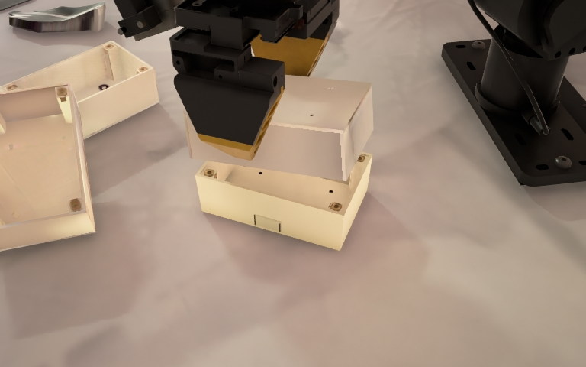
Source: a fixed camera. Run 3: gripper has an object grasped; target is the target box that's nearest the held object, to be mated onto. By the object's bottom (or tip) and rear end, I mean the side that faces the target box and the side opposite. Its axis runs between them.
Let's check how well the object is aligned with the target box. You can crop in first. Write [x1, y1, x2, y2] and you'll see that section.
[150, 60, 440, 350]
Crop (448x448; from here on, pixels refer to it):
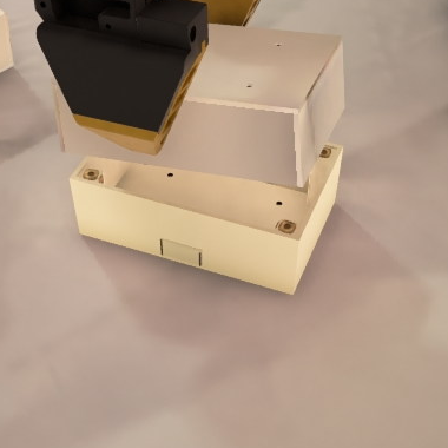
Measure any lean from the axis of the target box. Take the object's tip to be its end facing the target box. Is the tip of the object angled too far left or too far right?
Too far right
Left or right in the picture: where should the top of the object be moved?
Right
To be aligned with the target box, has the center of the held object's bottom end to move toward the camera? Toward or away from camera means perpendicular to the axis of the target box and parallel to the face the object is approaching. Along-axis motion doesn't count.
no
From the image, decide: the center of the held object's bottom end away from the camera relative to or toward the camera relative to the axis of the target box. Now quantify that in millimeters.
3 mm toward
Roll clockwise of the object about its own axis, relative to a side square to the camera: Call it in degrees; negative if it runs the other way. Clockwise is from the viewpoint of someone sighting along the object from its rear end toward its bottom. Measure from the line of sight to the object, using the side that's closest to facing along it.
24
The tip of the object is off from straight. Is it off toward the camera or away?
toward
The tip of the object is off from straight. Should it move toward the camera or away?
away
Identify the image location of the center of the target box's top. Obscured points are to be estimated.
[208, 161]
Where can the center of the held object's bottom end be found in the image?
[205, 129]
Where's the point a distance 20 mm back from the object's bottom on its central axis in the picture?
[202, 89]
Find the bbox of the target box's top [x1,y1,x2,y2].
[68, 94, 344, 241]
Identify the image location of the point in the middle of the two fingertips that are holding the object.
[172, 109]
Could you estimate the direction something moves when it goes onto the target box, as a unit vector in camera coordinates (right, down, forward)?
[0.00, 0.74, 0.67]
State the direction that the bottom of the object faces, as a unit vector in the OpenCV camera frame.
[0.07, 0.83, 0.56]
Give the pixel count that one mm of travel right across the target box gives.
2.2
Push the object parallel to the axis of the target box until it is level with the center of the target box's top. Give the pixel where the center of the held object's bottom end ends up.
[206, 166]
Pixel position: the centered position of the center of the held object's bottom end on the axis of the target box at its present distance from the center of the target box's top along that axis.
[208, 124]
